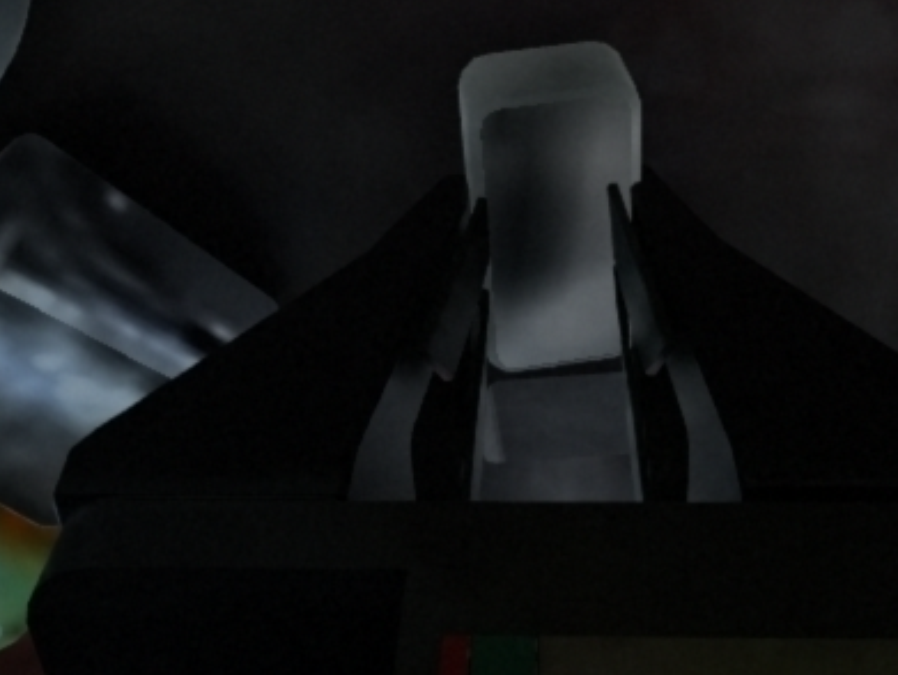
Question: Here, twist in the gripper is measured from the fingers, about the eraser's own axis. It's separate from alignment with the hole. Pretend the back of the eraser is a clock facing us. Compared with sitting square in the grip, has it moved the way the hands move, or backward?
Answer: It has moved backward, 10°.
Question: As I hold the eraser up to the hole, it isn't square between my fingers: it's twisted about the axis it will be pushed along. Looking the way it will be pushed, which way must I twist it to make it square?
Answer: Clockwise
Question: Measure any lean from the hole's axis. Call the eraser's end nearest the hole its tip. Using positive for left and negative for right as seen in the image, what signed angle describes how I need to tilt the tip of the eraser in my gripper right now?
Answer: -4°
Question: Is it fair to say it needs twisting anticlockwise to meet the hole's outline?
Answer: No
